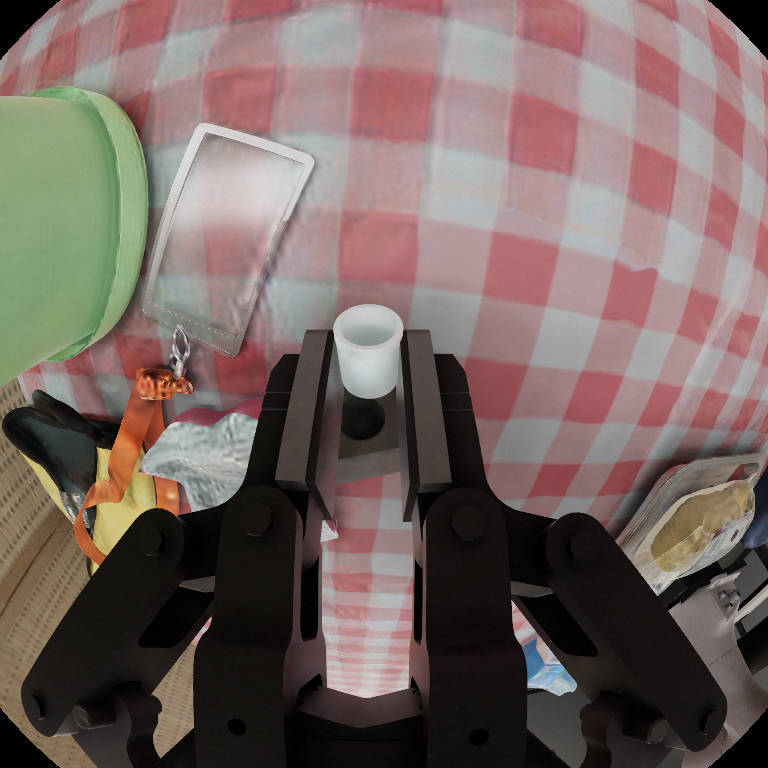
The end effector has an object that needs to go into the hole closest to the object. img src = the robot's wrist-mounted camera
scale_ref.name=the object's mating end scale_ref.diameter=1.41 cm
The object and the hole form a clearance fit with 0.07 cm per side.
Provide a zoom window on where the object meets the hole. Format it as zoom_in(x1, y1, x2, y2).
zoom_in(260, 290, 480, 510)
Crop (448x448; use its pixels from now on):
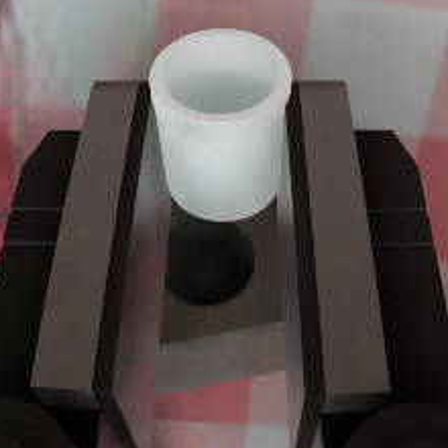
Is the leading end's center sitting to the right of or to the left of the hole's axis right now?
right
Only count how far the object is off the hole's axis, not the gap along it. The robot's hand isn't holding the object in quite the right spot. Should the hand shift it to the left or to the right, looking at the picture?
It should shift it to the left.
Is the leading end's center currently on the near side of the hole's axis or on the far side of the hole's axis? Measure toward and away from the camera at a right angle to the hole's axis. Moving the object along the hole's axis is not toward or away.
near side
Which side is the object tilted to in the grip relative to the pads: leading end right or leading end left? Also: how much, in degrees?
0°
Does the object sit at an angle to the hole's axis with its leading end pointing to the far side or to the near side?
near side
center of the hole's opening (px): [205, 259]
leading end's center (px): [224, 178]
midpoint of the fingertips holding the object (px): [220, 181]
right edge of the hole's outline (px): [255, 254]
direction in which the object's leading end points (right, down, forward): [-0.01, 0.61, 0.79]
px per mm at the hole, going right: 6.4
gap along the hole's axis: 27.3 mm
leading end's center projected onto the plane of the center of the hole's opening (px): [230, 270]
